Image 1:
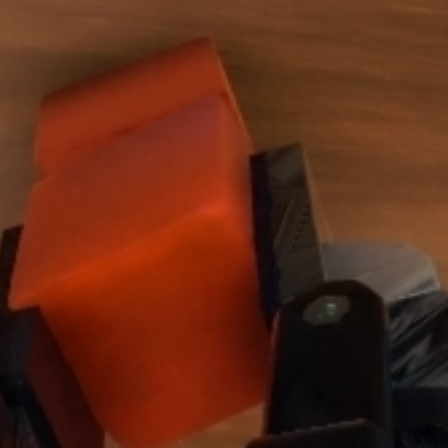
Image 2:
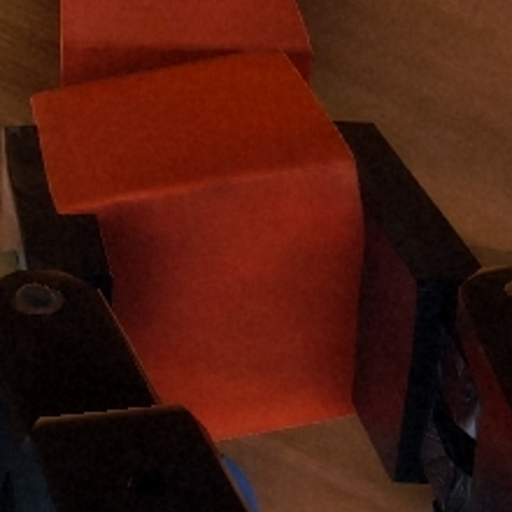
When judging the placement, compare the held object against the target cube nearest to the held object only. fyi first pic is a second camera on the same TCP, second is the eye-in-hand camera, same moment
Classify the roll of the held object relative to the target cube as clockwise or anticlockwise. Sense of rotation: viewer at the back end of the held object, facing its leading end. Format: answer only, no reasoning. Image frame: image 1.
Anticlockwise
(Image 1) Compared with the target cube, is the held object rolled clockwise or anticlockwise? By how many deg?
9.9 degrees anticlockwise
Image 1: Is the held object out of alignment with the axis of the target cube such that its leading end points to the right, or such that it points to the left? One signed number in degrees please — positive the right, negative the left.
5.0
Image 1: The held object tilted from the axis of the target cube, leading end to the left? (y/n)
No
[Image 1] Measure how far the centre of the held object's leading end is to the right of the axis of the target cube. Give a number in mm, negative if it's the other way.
1
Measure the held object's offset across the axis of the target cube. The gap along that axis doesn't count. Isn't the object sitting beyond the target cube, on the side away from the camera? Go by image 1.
No
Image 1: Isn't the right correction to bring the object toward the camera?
No
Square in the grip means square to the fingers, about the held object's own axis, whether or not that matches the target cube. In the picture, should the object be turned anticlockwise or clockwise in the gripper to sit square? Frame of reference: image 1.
clockwise
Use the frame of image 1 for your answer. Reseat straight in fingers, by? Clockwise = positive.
+11.0°
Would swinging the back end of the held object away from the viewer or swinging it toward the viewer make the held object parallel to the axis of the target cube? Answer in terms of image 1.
Toward
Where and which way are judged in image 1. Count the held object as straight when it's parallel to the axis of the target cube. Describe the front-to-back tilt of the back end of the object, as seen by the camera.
Leaning away from the camera
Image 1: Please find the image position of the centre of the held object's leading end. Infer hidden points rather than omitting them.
(175, 216)
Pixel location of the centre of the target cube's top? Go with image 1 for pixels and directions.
(168, 217)
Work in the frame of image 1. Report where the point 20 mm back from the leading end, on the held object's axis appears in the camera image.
(176, 295)
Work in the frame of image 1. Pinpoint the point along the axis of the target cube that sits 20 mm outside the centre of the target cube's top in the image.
(179, 281)
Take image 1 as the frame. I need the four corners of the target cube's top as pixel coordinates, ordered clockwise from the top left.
(30, 161), (229, 89), (296, 268), (111, 335)
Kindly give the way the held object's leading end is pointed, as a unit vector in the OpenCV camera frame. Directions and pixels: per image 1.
[-0.08, -0.54, 0.84]
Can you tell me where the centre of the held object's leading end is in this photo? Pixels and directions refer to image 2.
(171, 180)
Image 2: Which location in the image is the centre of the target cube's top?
(181, 160)
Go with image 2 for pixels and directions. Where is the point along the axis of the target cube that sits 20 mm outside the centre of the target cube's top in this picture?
(194, 251)
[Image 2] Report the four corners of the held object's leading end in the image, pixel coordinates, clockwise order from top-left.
(27, 91), (280, 43), (309, 264), (69, 309)
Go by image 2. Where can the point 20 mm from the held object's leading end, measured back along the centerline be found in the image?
(204, 261)
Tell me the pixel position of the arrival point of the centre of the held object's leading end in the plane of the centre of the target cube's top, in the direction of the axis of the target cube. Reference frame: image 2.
(170, 168)
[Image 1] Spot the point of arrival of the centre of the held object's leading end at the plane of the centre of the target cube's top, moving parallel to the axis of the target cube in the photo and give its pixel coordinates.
(174, 208)
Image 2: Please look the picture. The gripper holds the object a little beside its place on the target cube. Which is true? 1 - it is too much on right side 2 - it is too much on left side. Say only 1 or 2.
2
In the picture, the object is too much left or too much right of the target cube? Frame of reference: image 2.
Too much left
